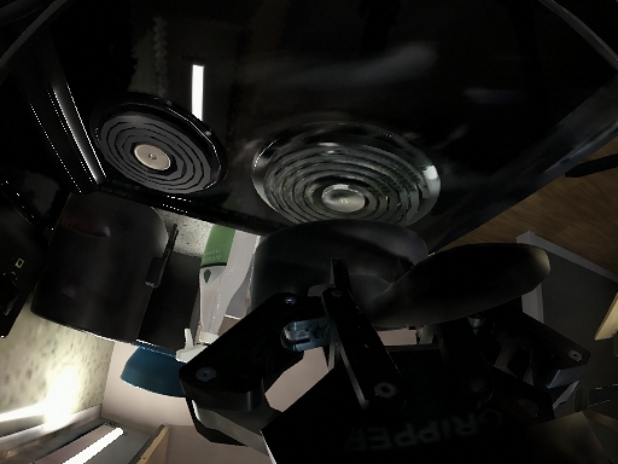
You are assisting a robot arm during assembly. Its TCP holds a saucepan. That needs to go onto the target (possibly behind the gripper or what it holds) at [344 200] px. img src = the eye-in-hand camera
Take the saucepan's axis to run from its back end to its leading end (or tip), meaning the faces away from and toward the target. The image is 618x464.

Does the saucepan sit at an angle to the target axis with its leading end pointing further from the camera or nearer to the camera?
Nearer
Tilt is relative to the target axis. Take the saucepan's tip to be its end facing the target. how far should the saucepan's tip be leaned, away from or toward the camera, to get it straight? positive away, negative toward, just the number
+4°
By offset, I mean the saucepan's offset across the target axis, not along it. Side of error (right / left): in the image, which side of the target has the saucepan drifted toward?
Right
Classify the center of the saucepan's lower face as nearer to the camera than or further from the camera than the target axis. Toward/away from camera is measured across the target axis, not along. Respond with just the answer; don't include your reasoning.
Further
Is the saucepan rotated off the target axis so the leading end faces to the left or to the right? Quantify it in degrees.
8° left
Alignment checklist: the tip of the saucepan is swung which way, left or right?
left
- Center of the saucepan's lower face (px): [341, 249]
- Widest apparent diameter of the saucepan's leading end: 156 px
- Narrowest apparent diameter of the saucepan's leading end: 52 px
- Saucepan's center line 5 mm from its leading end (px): [341, 253]
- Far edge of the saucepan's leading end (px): [337, 269]
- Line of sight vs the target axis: 58°
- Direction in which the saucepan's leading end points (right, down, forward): [0.01, -0.93, 0.37]
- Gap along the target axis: 52 mm
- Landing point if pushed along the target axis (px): [345, 207]
